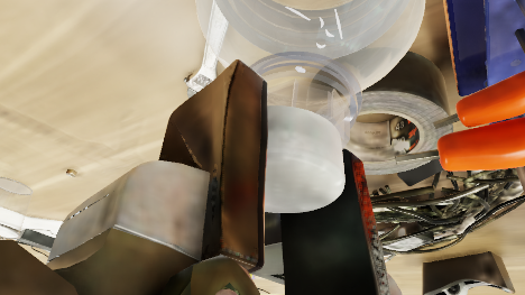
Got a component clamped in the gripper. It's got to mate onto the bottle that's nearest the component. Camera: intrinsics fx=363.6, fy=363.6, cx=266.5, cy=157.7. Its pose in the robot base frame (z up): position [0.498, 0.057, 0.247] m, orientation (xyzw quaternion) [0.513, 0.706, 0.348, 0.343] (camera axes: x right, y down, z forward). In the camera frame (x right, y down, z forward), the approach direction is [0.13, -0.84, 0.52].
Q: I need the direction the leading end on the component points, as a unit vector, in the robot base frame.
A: [0.00, -0.05, -1.00]
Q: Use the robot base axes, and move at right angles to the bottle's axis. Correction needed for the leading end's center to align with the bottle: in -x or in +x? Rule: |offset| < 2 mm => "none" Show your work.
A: Move right ≈ 4.2 mm, along [-0.23, 0.97, 0.00]
Move away from the camera ≈ 0.1 mm, along [0.97, 0.23, 0.00]
x: 4.2 × -0.23 + 0.1 × 0.97 = -0.9 mm
Answer: none
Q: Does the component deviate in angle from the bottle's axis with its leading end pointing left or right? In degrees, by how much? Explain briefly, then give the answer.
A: Leading end at (279, 144)
10 mm back along its center line: (276, 184)
If it were straight, that would be at (273, 184)
The difference has a component of 2.3 px right
At about 4.87 px/mm, that's 2.3 / 4.87 = 0.5 mm
Its tail end leans asin(0.5 / 10) = 3° that way, so its leading end points left
Answer: Left, 3 deg
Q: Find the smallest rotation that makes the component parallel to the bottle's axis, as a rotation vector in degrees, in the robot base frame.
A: [3, 0, 0]
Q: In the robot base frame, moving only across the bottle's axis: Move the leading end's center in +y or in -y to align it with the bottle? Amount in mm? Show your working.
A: Move right ≈ 4.2 mm, along [-0.23, 0.97, 0.00]
Move away from the camera ≈ 0.1 mm, along [0.97, 0.23, 0.00]
y: 4.2 × 0.97 + 0.1 × 0.23 = 4.1 mm
Answer: +y, 4.1 mm
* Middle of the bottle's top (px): (298, 140)
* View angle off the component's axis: 56 deg
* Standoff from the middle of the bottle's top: 1.8 mm
